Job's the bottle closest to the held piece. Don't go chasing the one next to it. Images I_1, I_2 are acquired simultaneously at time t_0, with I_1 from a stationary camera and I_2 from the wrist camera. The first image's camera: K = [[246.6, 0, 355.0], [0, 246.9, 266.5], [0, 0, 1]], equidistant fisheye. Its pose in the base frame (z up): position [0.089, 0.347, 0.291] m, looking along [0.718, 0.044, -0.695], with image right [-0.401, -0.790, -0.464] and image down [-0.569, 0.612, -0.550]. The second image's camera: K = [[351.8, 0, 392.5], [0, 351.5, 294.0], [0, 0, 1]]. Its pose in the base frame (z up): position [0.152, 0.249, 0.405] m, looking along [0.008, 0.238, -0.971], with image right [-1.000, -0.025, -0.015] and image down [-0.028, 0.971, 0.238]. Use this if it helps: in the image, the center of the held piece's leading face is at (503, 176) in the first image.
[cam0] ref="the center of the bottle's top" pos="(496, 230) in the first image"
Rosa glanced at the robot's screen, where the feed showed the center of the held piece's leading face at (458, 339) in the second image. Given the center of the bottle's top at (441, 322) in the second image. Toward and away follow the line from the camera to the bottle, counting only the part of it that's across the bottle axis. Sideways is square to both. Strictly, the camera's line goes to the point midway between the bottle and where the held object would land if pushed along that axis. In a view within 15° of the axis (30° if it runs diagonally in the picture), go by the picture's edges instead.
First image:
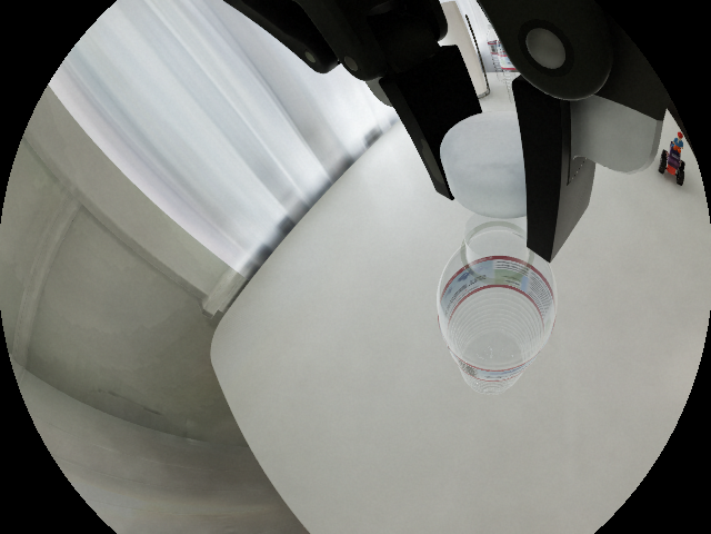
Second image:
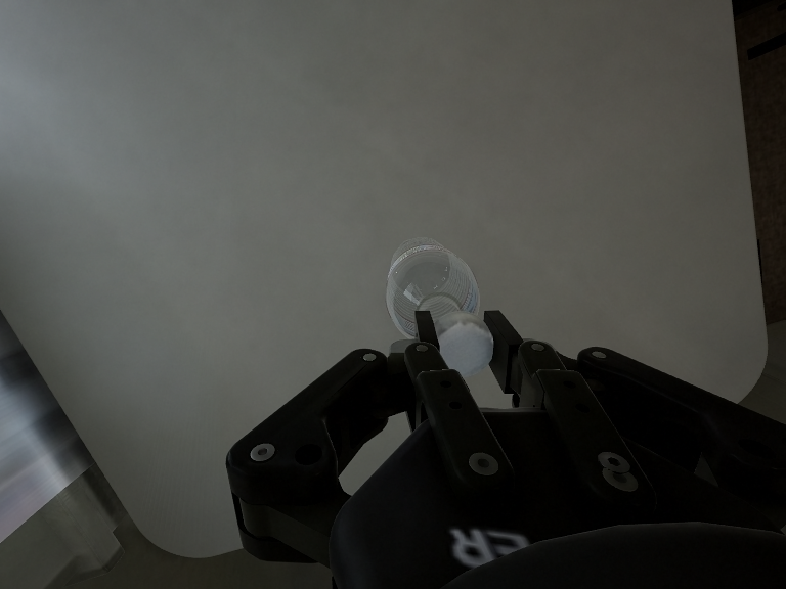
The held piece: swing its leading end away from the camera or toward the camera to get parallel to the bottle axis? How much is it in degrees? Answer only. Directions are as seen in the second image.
Away, 4°
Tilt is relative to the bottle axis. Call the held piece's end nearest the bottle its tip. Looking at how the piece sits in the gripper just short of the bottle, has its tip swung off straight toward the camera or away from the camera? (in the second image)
Its tip has swung 4° toward the camera.
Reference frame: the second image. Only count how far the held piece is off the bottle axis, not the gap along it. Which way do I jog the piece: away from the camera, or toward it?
toward
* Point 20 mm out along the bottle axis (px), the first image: (491, 181)
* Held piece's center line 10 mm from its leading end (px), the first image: (498, 142)
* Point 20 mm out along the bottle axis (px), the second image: (446, 335)
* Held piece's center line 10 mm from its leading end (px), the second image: (462, 349)
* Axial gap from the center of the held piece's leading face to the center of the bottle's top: 24.0 mm
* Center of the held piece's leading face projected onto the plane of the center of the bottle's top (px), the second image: (450, 322)
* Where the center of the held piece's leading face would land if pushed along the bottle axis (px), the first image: (507, 238)
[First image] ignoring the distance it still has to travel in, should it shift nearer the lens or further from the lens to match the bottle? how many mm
further from the lens, 3.5 mm
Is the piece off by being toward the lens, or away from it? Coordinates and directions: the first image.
Toward the lens, 3.5 mm.
